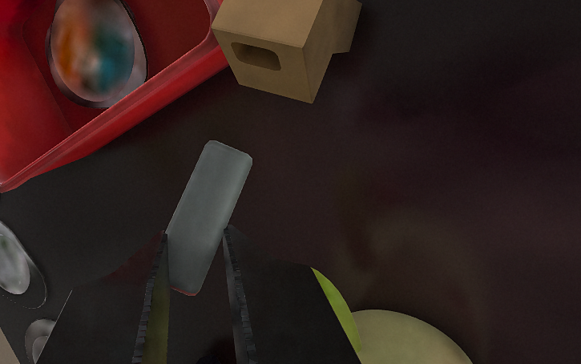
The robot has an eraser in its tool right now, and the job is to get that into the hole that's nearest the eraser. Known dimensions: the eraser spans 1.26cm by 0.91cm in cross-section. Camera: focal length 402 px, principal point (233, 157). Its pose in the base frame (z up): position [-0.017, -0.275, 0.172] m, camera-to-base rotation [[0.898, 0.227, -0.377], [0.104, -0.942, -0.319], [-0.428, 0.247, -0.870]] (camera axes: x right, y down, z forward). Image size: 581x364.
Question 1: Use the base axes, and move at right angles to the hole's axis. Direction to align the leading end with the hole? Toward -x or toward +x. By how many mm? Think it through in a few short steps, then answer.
Move to the right ≈ -4.0 mm, along [0.90, -0.29, -0.32]
Move away from the viewer ≈ 7.7 mm, along [-0.43, -0.49, -0.76]
x: -4.0 × 0.9 + 7.7 × -0.43 = -6.9 mm
Answer: -x, 6.9 mm
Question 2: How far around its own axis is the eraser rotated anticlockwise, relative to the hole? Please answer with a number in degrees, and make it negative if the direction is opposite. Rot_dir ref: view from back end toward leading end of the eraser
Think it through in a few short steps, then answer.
Across its leading end, its midline runs from (209, 141) to (253, 159)
Matched to the hole, that would run from (210, 143) to (253, 156)
So it's rolled about 19° clockwise
Answer: -19
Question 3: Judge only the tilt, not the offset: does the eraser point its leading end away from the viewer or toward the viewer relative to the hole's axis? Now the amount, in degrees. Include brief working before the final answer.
If it were straight, the eraser would be seen about 77° from end-on
It's seen about 73° from end-on
Its back end leans 77 - 73 = 4° toward the viewer, so its leading end points away from the viewer
Answer: away, 4 degrees
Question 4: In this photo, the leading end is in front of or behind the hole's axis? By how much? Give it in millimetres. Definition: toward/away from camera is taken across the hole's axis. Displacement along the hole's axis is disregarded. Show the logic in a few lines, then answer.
Leading end at (231, 150), hole at (256, 56)
Gap along the axis ≈ 30.0 mm
Pushed straight in, it lands at (274, 50)
Its miss has a component of 12.9 px toward the viewer
Scale that way ≈ 1.67 px/mm
Offset = 12.9 / 1.67 = 7.7 mm
Answer: in front, 7.7 mm
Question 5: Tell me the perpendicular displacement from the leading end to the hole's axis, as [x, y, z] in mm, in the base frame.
[-6.9, -2.6, -4.6]
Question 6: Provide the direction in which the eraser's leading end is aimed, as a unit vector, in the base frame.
[0.04, 0.78, -0.62]
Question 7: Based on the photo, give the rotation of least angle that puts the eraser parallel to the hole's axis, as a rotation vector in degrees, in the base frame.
[4, -1, -1]
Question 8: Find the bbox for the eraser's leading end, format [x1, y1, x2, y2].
[208, 135, 255, 163]
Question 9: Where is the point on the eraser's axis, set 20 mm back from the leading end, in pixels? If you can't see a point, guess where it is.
(199, 223)
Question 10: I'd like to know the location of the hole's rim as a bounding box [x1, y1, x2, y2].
[231, 42, 281, 70]
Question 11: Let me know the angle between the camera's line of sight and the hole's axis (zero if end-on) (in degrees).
64 degrees
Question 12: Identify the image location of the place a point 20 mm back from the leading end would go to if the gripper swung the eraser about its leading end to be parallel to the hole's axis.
(199, 223)
